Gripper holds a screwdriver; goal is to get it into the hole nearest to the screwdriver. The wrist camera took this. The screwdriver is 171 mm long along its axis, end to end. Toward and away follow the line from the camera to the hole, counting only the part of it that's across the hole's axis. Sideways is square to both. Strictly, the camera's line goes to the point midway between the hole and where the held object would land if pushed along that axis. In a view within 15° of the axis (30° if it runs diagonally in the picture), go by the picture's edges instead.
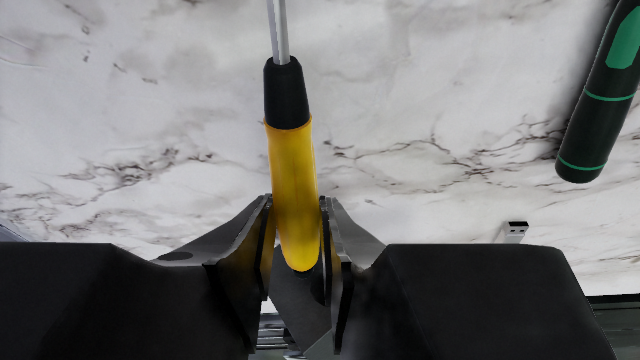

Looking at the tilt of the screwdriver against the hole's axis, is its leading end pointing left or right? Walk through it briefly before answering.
Leading end at (303, 272)
50 mm back along its center line: (297, 216)
If it were straight, that would be at (267, 221)
The difference has a component of 28.2 px right
At about 2.23 px/mm, that's 28.2 / 2.23 = 12.6 mm
Its tail end leans asin(12.6 / 50) = 15° that way, so its leading end points left
So: left
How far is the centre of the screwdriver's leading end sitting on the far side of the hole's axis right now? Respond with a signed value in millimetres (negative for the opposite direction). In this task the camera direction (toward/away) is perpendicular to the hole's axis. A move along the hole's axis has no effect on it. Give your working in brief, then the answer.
Leading end at (303, 272), hole at (330, 284)
Gap along the axis ≈ 3.2 mm
Pushed straight in, it lands at (305, 274)
Its miss has a component of 23.1 px farther from the camera
Scale that way ≈ 1.58 px/mm
Offset = 23.1 / 1.58 = 14.6 mm
So: 14.6
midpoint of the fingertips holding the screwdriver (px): (297, 196)
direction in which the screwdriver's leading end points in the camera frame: [0.02, 0.71, 0.70]
